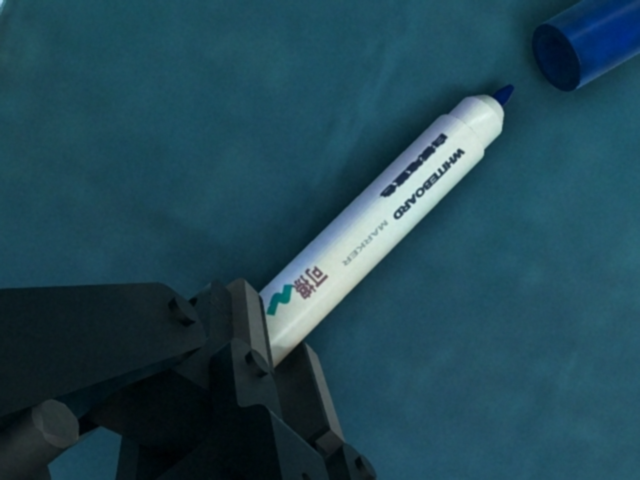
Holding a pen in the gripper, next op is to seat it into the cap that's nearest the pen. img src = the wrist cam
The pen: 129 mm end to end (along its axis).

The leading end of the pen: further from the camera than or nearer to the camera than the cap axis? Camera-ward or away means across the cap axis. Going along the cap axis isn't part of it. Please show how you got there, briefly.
Leading end at (511, 87), cap at (554, 59)
Gap along the axis ≈ 11.4 mm
Pushed straight in, it lands at (547, 66)
Its miss has a component of 10.0 px further from the camera
Scale that way ≈ 2.03 px/mm
Offset = 10.0 / 2.03 = 4.9 mm
=> further
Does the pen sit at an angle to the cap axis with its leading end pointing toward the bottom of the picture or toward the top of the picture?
up
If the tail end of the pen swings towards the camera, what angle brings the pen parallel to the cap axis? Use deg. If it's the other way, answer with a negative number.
-7
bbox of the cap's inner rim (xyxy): [537, 34, 572, 83]
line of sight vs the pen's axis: 59°
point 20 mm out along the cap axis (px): (489, 96)
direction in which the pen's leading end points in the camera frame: [0.71, -0.69, 0.15]
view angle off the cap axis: 61°
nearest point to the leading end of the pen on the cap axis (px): (517, 80)
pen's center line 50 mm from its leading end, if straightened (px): (350, 179)
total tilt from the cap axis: 16°
